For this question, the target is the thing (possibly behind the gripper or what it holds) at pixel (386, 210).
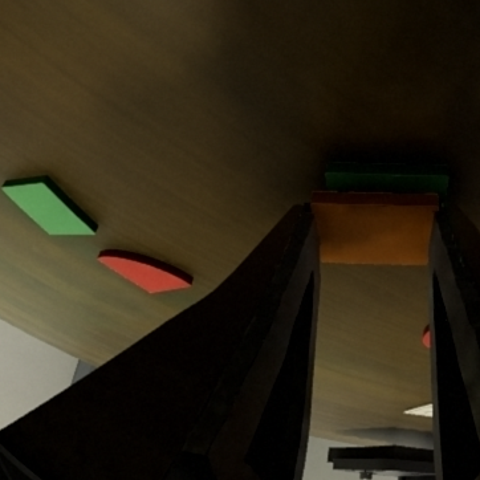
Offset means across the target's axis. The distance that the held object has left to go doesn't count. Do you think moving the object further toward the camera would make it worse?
No
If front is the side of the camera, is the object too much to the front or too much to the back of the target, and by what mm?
Too much to the back, 1.0 mm.
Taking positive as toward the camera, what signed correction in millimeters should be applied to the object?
+1.0 mm
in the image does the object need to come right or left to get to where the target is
right
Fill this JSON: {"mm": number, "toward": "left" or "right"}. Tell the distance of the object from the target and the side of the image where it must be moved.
{"mm": 2.4, "toward": "right"}
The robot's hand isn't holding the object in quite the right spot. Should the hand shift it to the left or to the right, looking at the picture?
It should shift it to the right.
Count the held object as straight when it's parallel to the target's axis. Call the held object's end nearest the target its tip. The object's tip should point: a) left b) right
b
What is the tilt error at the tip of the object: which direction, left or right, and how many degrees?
Left, 2°
